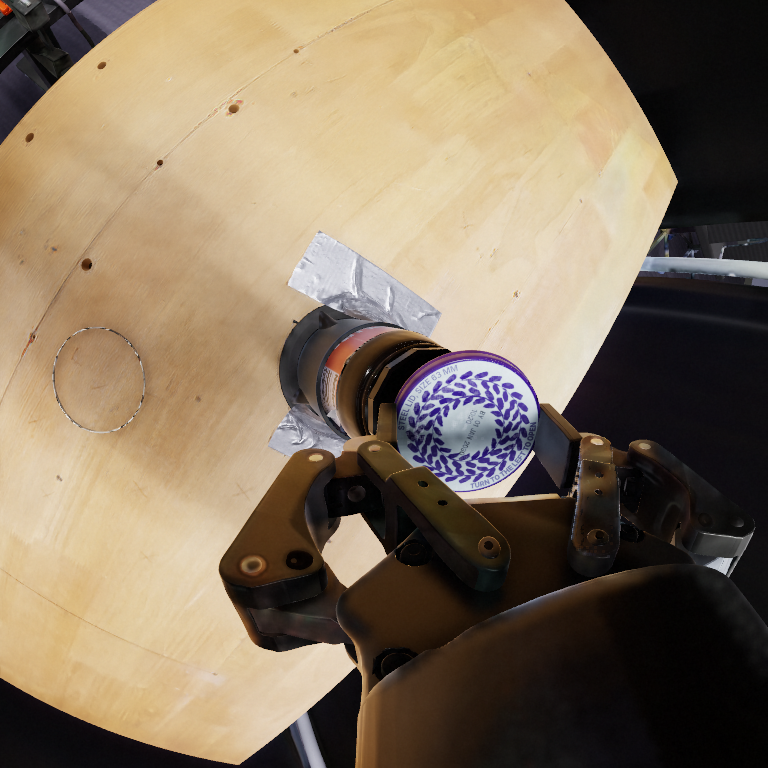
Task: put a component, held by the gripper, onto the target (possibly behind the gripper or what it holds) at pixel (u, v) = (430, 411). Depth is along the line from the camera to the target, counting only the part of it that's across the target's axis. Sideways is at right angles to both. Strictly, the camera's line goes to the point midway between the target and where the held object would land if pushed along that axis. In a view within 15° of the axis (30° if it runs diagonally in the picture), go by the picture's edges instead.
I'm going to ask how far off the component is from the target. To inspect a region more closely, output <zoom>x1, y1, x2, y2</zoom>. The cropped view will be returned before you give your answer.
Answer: <zoom>290, 310, 580, 600</zoom>
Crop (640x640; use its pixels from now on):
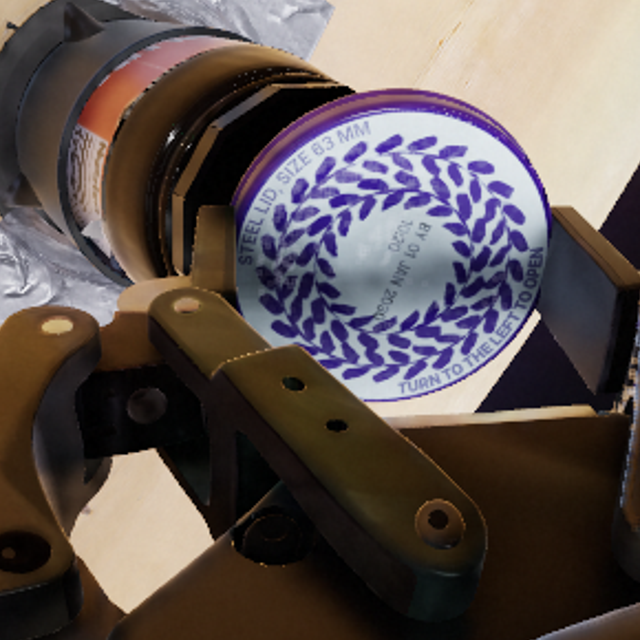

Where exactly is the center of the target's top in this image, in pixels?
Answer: [310, 222]

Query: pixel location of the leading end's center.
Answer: [388, 248]

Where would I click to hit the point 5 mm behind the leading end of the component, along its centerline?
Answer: [393, 260]

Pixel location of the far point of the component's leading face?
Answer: [505, 324]

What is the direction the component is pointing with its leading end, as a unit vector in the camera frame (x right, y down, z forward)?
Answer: [0.02, -0.35, 0.94]

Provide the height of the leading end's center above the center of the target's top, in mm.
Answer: 17

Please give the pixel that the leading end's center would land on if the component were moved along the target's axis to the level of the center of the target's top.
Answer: [346, 228]

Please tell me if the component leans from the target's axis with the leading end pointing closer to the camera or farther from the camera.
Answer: farther

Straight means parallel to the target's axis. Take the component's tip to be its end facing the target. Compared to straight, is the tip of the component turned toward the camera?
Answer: No

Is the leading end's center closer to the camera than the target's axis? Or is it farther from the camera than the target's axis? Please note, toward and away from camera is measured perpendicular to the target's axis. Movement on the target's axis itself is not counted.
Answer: farther

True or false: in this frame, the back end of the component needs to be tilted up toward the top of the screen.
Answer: True

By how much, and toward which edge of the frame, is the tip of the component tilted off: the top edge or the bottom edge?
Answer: 19° toward the top edge
